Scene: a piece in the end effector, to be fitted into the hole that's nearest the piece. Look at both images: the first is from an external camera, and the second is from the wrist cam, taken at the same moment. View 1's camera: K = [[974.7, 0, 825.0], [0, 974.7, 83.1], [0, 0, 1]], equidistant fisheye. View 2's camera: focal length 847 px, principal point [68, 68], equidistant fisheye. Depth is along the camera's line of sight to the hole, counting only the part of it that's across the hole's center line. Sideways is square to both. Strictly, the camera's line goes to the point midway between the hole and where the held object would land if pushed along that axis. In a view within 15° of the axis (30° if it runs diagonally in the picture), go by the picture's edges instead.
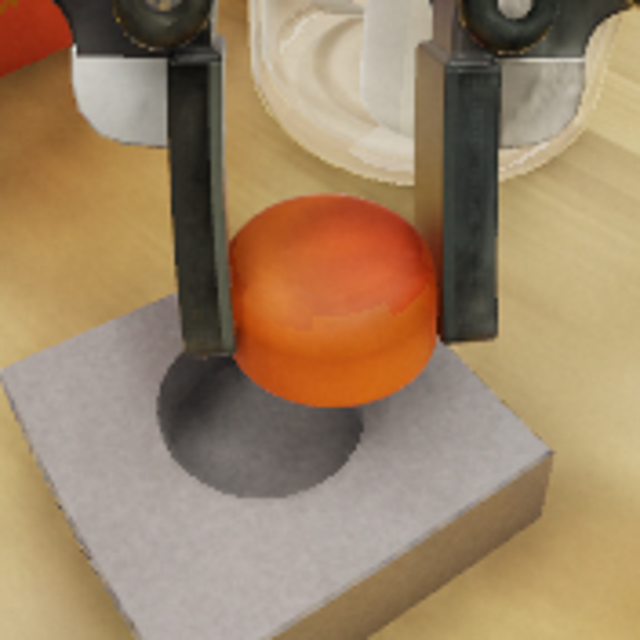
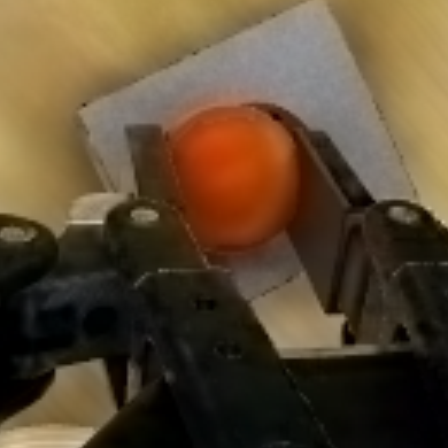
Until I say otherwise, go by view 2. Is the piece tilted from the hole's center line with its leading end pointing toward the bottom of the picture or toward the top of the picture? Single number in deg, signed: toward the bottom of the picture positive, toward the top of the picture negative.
-6.5
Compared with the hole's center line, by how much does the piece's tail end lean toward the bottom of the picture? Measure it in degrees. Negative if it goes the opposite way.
6.5
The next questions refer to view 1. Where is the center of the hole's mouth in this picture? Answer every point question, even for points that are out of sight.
[260, 405]
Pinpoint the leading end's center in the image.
[332, 329]
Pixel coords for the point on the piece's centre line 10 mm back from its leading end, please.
[328, 273]
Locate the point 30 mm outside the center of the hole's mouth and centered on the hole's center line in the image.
[241, 258]
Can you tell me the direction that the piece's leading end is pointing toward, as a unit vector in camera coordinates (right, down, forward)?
[-0.25, 0.87, 0.42]
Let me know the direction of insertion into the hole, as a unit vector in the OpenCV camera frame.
[-0.32, 0.81, 0.49]
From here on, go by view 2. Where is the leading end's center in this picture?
[220, 175]
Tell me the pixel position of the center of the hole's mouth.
[257, 170]
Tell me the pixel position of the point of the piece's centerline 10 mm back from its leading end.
[231, 180]
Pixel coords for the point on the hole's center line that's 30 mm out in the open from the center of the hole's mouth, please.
[296, 165]
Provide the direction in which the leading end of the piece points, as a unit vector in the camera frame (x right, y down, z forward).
[-0.05, 0.03, 1.00]
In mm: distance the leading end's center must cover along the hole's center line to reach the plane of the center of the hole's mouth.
13.8 mm
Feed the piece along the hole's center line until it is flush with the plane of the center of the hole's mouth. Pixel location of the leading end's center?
[207, 177]
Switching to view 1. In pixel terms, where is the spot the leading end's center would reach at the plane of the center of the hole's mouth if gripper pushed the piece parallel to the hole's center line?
[335, 390]
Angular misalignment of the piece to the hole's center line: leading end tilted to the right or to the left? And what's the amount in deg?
1.1 degrees right
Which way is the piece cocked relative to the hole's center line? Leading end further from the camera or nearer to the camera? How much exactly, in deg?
6.4 degrees nearer
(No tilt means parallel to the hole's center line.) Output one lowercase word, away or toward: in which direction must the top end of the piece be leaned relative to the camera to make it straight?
toward
